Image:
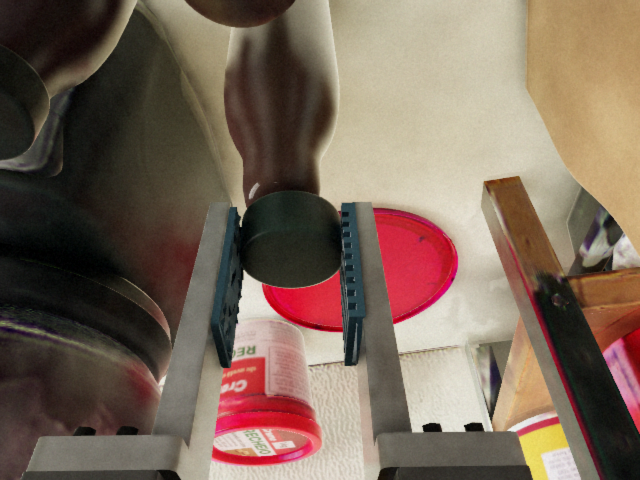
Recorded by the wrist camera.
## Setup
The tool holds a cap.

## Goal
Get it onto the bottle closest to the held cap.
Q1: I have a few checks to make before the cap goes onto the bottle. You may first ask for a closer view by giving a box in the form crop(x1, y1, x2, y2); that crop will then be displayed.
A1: crop(210, 150, 360, 300)
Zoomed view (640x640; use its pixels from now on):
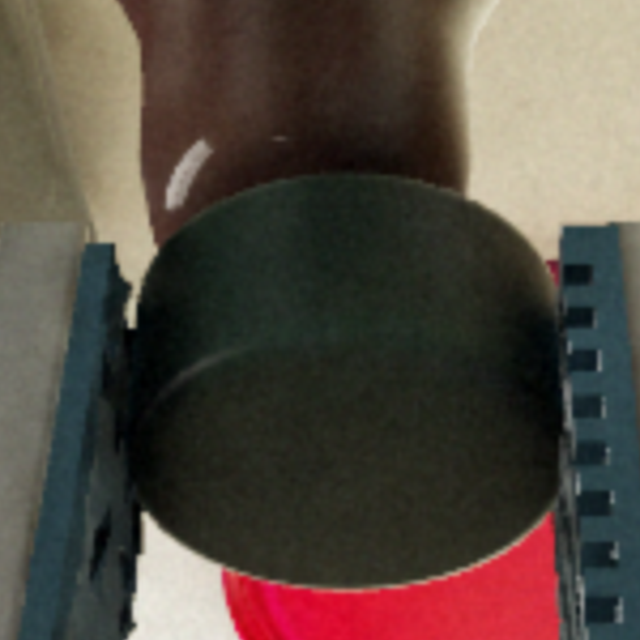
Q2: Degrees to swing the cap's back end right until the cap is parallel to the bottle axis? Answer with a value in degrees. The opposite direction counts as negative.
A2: 0.4
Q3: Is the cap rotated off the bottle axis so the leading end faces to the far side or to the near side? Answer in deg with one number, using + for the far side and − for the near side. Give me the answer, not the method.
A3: -1.9
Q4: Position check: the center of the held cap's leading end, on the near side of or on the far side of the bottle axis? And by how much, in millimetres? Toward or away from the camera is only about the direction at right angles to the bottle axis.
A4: Near side, 3.5 mm
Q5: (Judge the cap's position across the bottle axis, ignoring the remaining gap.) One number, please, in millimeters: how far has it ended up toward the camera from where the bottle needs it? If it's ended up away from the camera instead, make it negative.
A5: +3.5 mm
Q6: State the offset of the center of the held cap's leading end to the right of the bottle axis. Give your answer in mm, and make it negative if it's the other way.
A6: 3.2
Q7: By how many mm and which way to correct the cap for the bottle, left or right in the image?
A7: 3.2 mm left
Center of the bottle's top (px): [307, 244]
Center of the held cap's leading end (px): [349, 314]
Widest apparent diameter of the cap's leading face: 423 px
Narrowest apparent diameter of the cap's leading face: 270 px
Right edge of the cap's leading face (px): [559, 314]
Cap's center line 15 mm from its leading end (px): [350, 478]
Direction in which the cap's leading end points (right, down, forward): [-0.04, -0.79, 0.61]
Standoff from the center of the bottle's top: 10.6 mm
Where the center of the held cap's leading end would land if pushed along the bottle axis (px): [347, 213]
